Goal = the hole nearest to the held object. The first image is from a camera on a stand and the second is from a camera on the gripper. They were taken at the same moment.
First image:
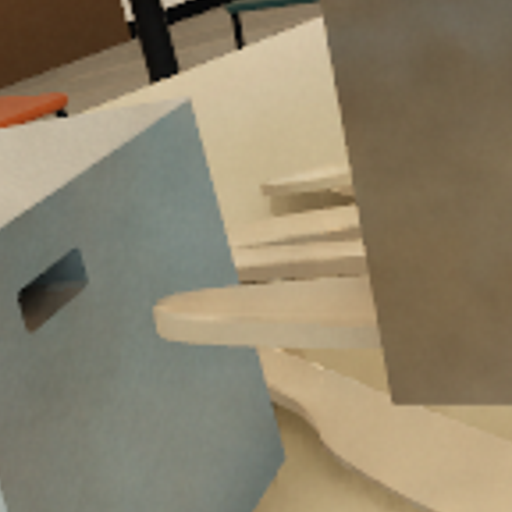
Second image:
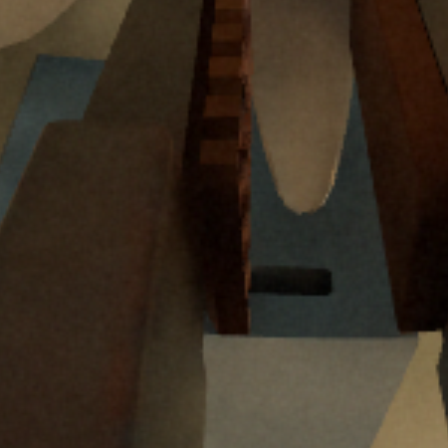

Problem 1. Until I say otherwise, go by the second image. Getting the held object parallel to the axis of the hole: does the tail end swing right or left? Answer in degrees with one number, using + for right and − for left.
7

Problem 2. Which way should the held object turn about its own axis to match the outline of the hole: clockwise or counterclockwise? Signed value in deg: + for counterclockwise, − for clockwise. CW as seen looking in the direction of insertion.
-1

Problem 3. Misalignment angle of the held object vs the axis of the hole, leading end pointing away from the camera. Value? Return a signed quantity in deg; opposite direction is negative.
-5

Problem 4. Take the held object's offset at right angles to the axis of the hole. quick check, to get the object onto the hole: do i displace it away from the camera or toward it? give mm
toward the camera, 3.3 mm

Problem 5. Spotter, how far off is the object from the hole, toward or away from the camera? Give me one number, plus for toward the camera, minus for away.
-3.3 mm

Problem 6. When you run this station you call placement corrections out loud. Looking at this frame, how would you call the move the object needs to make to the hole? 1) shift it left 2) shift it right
1

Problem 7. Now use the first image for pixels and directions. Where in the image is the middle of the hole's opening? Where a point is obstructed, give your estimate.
(54, 288)

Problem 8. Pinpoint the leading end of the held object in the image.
(157, 317)

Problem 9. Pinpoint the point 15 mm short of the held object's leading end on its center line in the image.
(314, 312)

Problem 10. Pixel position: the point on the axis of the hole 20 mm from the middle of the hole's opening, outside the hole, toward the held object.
(238, 270)

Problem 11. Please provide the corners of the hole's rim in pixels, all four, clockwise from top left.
(16, 293), (78, 244), (89, 284), (28, 337)

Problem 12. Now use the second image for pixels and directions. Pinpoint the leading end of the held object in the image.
(304, 207)

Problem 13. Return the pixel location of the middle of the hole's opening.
(282, 280)

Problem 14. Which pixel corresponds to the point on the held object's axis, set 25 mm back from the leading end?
(299, 30)

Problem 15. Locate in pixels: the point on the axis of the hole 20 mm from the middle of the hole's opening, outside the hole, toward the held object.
(297, 179)

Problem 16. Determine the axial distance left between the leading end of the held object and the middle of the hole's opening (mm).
11.4 mm

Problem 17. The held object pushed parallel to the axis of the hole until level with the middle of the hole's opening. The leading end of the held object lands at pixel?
(295, 261)

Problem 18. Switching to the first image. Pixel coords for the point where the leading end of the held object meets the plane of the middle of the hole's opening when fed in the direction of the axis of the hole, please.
(54, 325)
